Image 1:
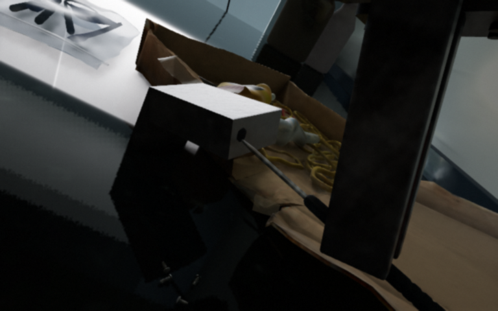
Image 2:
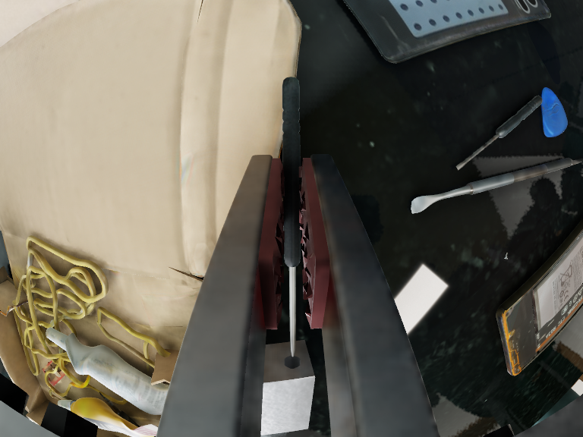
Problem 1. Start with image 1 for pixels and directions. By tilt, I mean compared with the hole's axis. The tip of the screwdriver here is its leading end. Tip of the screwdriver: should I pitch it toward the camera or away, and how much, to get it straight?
Away, 5.1°
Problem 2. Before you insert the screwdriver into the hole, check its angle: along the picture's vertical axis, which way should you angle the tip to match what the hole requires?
Down
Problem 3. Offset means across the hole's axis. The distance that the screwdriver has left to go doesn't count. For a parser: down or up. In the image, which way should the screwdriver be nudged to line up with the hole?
up
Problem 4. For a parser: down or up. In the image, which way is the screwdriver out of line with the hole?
down
